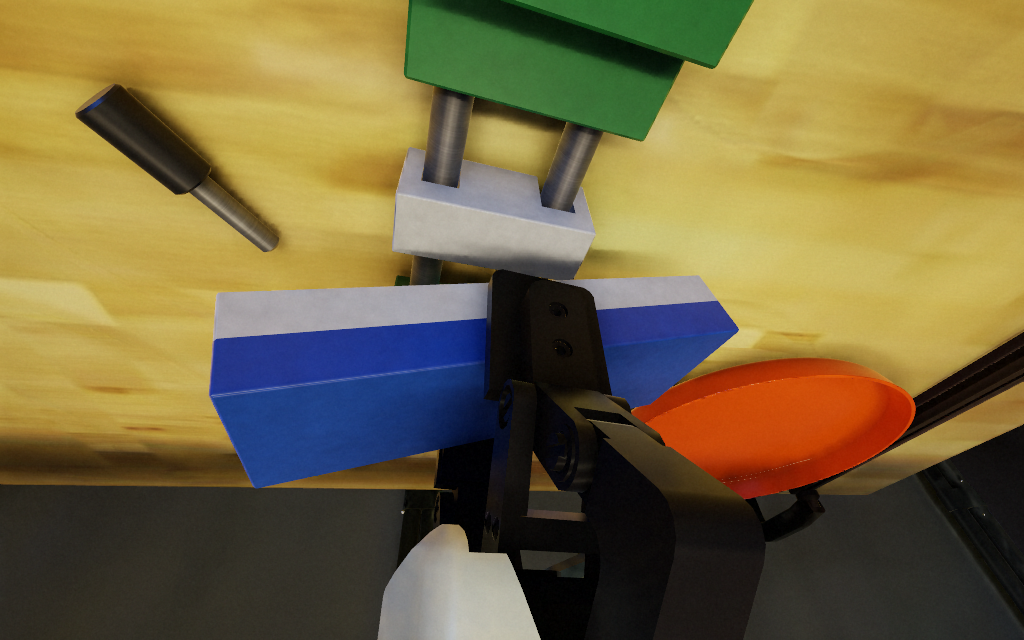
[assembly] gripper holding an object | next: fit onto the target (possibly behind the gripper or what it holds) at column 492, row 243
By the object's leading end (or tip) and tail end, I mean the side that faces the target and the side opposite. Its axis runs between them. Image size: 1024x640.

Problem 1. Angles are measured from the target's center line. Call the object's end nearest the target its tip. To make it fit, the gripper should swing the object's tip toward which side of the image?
Right
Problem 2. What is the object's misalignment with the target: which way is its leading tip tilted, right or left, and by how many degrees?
Left, 16 degrees
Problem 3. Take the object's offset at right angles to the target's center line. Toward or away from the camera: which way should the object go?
Toward the camera
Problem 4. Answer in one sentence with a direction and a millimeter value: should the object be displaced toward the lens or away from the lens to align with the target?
It should be displaced 14.5 mm toward the lens.
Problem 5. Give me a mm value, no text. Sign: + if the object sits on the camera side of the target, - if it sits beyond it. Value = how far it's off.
-14.5
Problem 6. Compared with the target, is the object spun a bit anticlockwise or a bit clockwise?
clockwise
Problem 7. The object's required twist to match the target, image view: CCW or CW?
CCW
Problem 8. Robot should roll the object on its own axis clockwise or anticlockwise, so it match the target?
anticlockwise
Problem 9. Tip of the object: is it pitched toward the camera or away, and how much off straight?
Toward, 8°
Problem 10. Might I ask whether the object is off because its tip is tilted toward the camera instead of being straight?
Yes
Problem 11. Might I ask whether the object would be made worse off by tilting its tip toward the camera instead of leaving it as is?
Yes
